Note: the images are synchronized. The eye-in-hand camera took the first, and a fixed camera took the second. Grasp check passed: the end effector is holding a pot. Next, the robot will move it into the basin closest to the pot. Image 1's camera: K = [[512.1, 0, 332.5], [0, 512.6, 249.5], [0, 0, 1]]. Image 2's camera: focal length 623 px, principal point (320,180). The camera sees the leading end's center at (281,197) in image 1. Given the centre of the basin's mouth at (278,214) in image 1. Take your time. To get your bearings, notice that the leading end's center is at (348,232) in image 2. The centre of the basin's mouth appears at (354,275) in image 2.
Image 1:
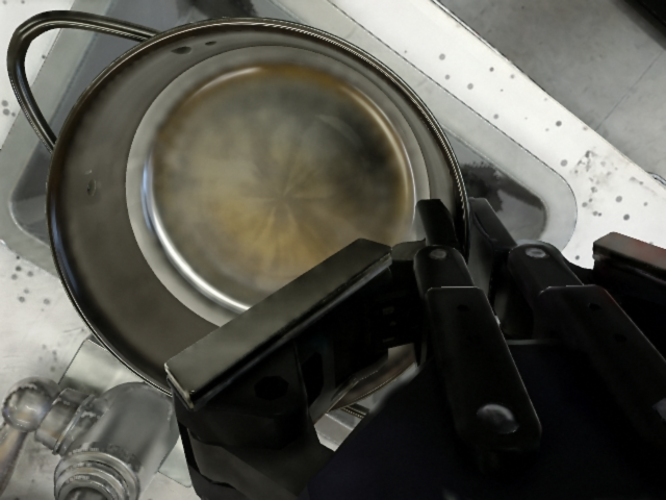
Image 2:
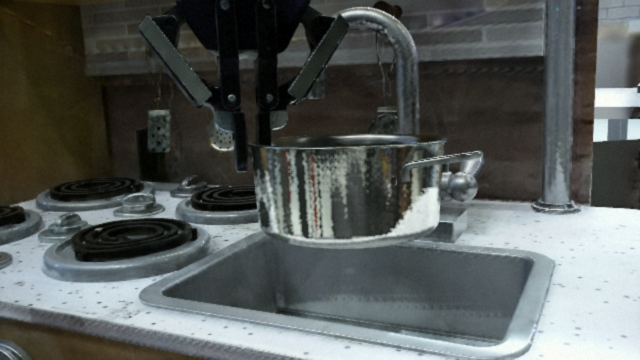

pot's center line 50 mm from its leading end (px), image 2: (347,157)
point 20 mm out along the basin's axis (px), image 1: (273,223)
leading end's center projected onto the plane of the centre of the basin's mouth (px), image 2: (350,283)

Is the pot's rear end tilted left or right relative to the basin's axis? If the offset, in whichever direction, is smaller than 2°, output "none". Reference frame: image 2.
none
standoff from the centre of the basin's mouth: 35.8 mm
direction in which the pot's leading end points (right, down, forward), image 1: [0.03, -0.35, 0.94]
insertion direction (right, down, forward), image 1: [0.01, -0.29, 0.96]
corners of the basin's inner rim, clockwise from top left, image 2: (151,295), (270,232), (536,256), (500,349)

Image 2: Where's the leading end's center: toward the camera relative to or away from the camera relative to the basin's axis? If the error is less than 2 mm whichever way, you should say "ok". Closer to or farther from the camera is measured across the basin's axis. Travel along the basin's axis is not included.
toward

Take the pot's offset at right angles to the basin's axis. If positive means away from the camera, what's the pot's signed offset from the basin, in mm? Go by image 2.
-16.1 mm

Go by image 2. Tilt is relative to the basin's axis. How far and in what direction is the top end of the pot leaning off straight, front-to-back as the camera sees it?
4° away from the camera

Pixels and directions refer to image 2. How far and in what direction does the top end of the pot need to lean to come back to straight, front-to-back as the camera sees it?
4° toward the camera

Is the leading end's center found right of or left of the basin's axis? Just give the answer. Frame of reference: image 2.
left

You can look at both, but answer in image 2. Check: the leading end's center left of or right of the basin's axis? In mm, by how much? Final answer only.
left, 2.6 mm
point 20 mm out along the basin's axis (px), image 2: (353,247)
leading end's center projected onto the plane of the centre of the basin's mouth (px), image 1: (289,183)
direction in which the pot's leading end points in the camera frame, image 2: [0.03, 0.99, 0.12]
